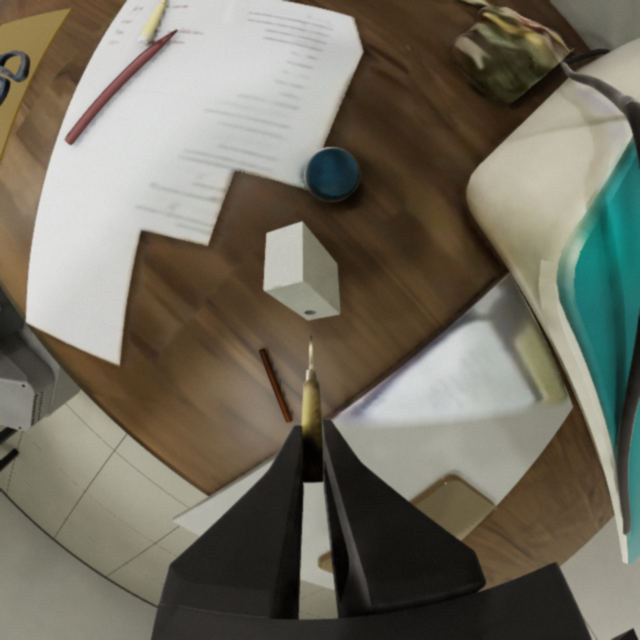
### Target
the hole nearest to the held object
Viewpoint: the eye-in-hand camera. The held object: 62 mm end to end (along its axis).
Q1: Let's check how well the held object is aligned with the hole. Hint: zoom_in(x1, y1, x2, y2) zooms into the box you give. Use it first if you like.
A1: zoom_in(240, 260, 380, 400)
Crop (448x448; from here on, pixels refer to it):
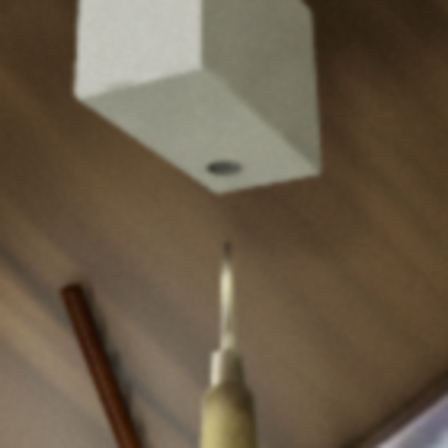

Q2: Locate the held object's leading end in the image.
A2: [227, 240]

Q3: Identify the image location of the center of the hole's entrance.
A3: [224, 168]

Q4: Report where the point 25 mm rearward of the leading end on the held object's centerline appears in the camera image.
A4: [230, 416]

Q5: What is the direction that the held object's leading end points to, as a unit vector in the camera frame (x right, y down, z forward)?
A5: [-0.03, -0.85, 0.52]

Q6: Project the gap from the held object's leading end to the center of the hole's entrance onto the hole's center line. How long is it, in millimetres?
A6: 13 mm

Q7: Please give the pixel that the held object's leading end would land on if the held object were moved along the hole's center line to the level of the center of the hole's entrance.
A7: [224, 150]

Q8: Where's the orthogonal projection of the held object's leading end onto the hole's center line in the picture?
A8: [226, 255]

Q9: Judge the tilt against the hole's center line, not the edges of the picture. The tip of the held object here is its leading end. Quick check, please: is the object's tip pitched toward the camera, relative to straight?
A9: No

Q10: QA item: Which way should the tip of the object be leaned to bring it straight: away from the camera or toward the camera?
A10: The tip should be leaned 11° toward the camera.

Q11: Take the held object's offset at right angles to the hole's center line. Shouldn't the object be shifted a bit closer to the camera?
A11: No

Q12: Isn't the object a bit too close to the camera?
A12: Yes
